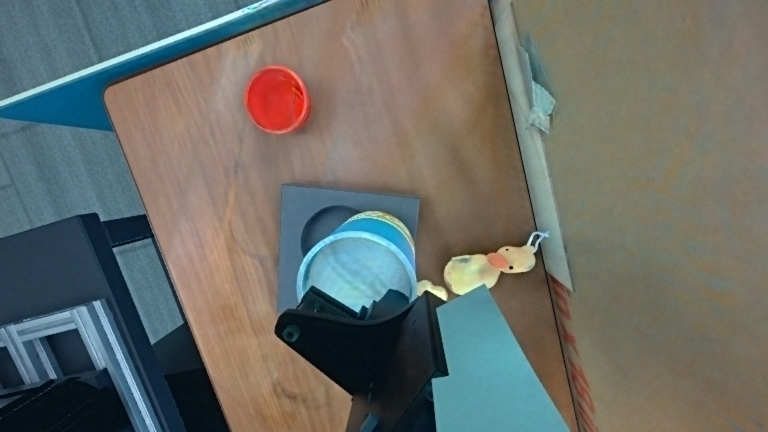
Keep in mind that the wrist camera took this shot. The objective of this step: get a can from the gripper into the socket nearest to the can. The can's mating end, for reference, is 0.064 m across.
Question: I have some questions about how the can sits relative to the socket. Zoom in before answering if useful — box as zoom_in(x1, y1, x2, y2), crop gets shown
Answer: zoom_in(270, 100, 550, 380)
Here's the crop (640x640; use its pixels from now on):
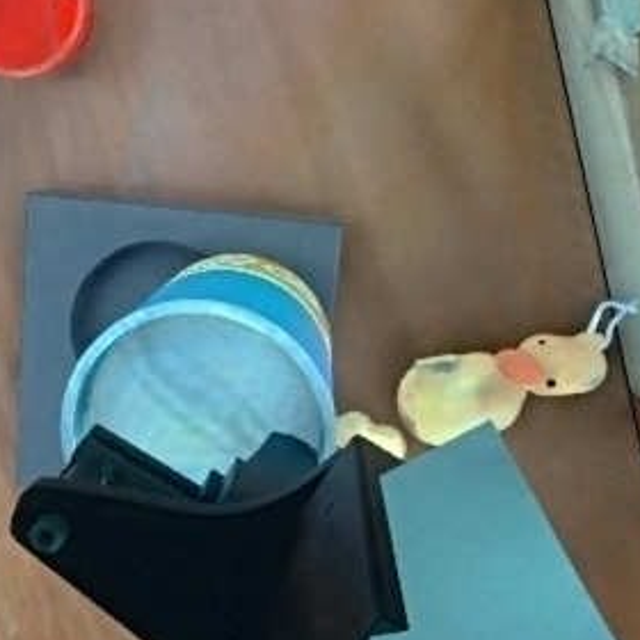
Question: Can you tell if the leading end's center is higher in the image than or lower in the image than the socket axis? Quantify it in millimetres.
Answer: lower, 3.7 mm
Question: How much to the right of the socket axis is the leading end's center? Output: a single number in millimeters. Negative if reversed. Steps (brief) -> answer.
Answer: Leading end at (237, 345), socket at (160, 332)
Gap along the axis ≈ 0.6 mm
Pushed straight in, it lands at (237, 345)
Its miss has a component of 77.3 px to the right
Scale that way ≈ 2.84 px/mm
Offset = 77.3 / 2.84 = 27.2 mm
Final answer: 27.2
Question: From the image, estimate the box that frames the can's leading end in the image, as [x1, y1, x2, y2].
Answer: [146, 254, 330, 432]
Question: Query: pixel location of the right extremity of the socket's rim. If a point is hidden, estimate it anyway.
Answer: (252, 334)
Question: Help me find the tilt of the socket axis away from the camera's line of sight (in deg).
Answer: 20°
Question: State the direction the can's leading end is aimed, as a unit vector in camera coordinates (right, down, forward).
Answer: [0.09, -0.16, 0.98]
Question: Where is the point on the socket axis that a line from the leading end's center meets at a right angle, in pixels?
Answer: (159, 333)
